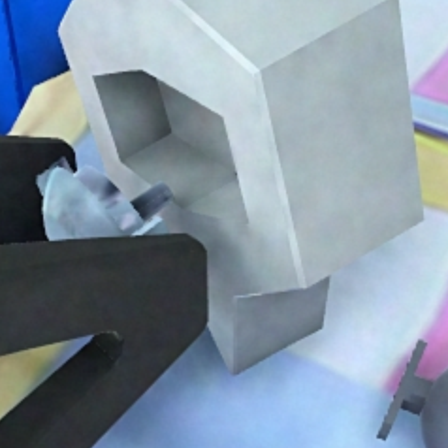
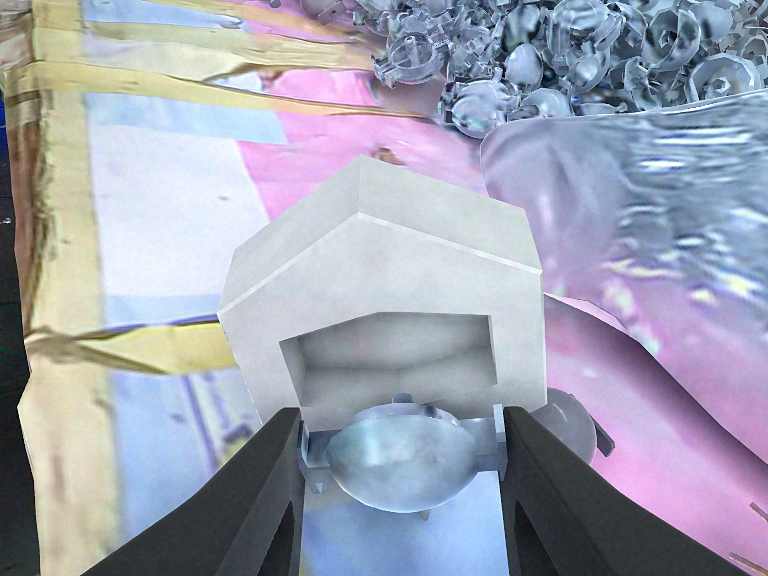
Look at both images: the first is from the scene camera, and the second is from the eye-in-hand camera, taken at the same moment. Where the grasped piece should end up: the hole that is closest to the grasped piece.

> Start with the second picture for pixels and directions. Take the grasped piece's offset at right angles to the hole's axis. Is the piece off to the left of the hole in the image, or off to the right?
It's off to the right.

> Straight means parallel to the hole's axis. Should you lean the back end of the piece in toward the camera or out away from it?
toward

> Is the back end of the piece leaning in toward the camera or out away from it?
away

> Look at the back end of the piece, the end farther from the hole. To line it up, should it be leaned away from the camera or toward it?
Toward it

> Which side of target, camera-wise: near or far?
Far.

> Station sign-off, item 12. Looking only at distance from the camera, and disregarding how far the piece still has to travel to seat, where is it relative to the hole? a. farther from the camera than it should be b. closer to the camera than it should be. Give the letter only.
a
